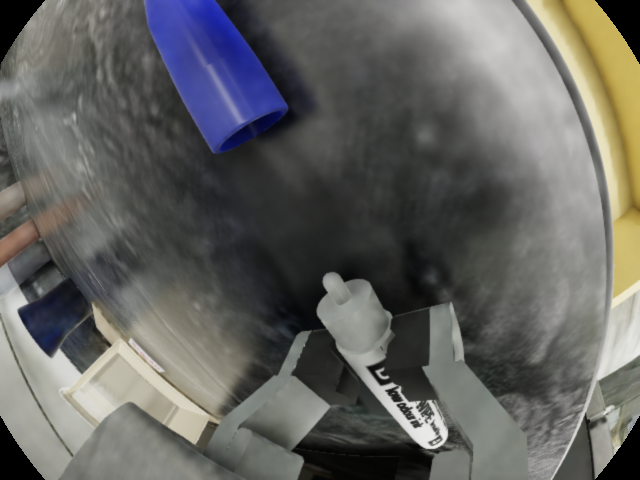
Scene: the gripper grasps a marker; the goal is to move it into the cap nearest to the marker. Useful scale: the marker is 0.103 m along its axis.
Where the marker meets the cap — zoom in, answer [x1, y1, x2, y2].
[110, 20, 460, 370]
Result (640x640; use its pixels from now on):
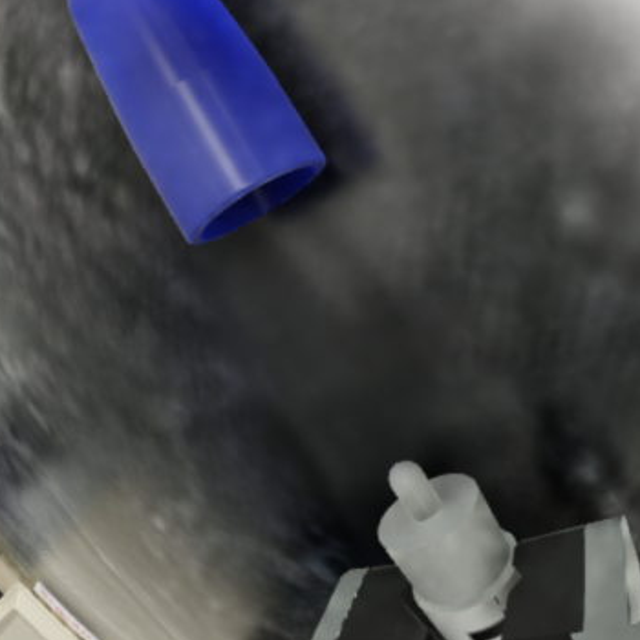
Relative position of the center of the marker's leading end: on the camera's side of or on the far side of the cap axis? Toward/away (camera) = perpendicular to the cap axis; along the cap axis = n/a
camera's side
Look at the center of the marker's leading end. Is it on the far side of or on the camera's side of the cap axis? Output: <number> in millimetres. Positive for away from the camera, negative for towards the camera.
-4.4
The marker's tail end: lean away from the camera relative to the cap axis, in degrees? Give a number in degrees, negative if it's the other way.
-1
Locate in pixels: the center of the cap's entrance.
(258, 203)
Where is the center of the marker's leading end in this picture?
(397, 464)
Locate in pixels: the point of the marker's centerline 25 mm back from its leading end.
(482, 596)
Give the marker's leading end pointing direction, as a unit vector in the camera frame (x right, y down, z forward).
[-0.50, -0.82, -0.29]
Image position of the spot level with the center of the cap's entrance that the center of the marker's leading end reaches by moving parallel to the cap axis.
(238, 206)
